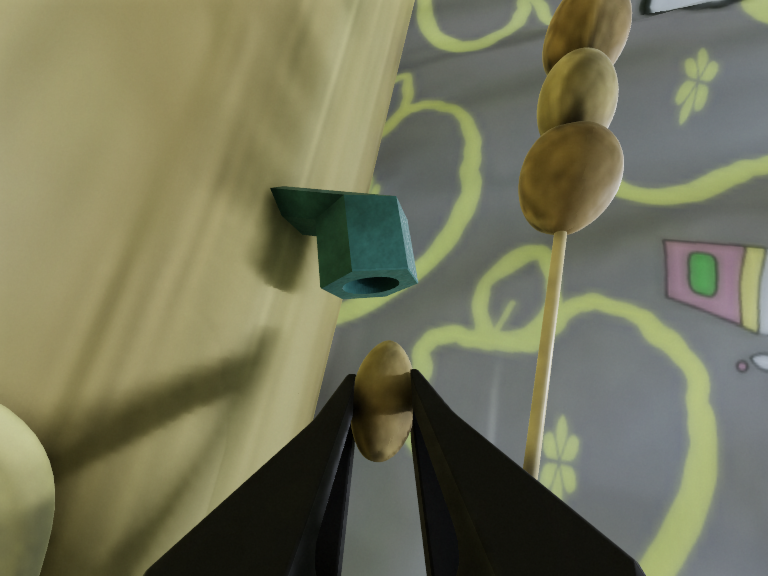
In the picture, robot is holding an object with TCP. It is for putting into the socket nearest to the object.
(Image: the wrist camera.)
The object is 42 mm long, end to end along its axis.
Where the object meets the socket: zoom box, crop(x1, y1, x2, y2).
crop(260, 190, 520, 450)
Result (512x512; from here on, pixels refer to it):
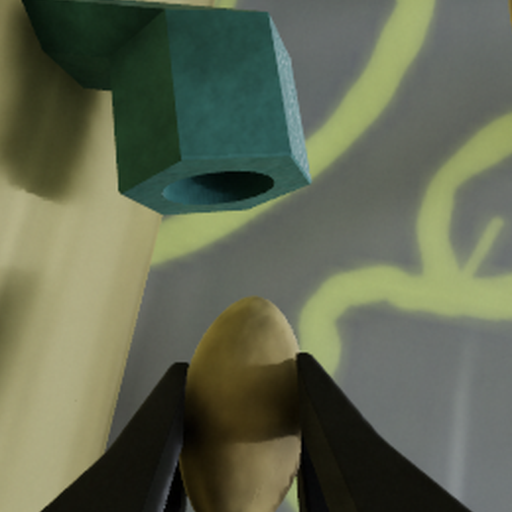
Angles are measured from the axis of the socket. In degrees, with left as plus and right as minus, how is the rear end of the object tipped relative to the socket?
+13°
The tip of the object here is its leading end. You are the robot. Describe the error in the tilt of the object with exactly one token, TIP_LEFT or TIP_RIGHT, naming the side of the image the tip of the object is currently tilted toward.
TIP_RIGHT
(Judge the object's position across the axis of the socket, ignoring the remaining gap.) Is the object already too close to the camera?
No
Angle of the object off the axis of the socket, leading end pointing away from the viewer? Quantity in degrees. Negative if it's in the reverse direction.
+20
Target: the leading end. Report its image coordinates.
[257, 298]
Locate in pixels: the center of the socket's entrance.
[219, 189]
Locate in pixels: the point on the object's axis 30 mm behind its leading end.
[239, 454]
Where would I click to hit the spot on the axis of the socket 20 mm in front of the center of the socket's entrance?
[231, 284]
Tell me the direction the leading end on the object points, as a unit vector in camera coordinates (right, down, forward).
[0.12, -0.80, 0.59]
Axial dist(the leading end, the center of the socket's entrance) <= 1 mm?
No
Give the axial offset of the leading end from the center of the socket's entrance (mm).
22.9 mm
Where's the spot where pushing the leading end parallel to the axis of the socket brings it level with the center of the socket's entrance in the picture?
[242, 192]
